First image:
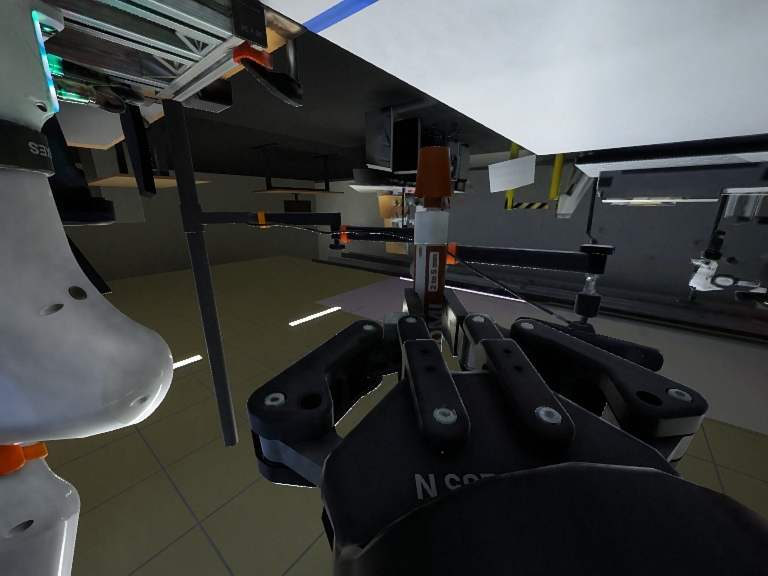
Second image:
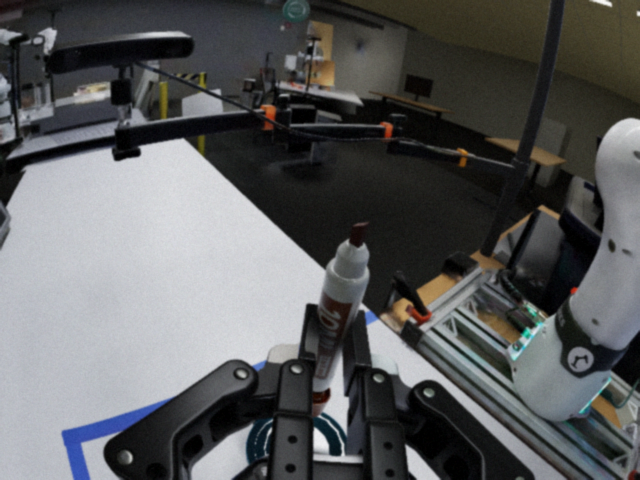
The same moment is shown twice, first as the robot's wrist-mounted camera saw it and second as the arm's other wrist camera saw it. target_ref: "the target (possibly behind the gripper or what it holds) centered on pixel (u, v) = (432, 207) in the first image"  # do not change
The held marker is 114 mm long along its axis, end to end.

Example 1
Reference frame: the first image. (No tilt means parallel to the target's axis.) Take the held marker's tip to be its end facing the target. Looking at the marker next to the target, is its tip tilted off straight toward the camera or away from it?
Its tip is tilted off away from the camera.
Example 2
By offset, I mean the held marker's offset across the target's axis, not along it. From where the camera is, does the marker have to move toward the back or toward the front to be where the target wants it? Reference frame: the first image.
front
